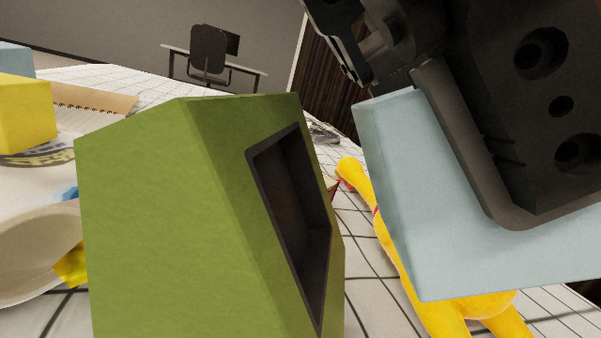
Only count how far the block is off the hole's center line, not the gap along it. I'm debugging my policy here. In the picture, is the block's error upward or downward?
Upward
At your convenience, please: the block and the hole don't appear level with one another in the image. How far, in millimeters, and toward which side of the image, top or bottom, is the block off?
Toward the top, 3.4 mm
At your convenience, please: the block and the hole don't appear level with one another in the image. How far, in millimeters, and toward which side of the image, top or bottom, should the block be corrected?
Toward the bottom, 3.4 mm
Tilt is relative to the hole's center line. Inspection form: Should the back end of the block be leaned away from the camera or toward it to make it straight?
The back end should be leaned 4° toward the camera.
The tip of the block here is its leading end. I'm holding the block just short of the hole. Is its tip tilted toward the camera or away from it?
Toward the camera.
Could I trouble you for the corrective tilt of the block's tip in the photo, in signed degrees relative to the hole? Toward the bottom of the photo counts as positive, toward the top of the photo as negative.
-3°
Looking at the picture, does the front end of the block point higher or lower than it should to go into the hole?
lower
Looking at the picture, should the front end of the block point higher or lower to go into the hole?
higher
